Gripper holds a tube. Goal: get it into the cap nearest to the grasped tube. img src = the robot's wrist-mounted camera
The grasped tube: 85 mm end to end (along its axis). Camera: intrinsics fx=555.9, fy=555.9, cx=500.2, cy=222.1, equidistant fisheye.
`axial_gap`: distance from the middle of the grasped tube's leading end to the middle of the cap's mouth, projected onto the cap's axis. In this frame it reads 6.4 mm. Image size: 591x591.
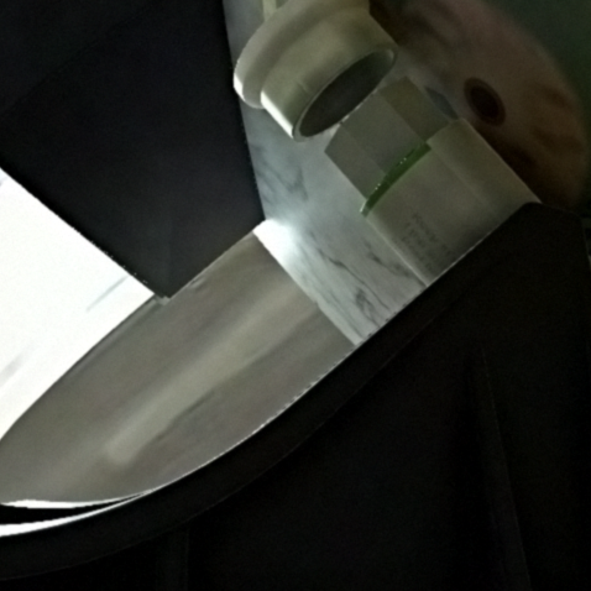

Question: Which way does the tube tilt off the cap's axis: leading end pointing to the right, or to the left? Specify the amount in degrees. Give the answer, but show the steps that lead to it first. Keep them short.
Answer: Leading end at (368, 117)
30 mm back along its center line: (465, 224)
If it were straight, that would be at (466, 223)
The difference has a component of 0.8 px to the left
At about 4.92 px/mm, that's 0.8 / 4.92 = 0.2 mm
Its back end leans asin(0.2 / 30) = 0° that way
So: 0 degrees
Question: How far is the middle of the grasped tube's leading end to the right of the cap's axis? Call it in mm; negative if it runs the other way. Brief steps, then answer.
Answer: Leading end at (368, 117), cap at (347, 94)
Gap along the axis ≈ 6.4 mm
Pushed straight in, it lands at (348, 95)
Its miss has a component of 0.1 px to the right
Scale that way ≈ 4.84 px/mm
Offset = 0.1 / 4.84 = 0.0 mm
So: 0.0
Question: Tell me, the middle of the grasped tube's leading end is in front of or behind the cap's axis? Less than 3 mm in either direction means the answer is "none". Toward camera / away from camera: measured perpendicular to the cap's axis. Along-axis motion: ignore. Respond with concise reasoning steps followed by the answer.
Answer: Leading end at (368, 117), cap at (347, 94)
Gap along the axis ≈ 6.4 mm
Pushed straight in, it lands at (348, 95)
Its miss has a component of 2.3 px away from the viewer
Scale that way ≈ 1.36 px/mm
Offset = 2.3 / 1.36 = 1.7 mm
So: none
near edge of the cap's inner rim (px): (333, 79)
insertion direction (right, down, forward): [-0.68, -0.73, -0.06]
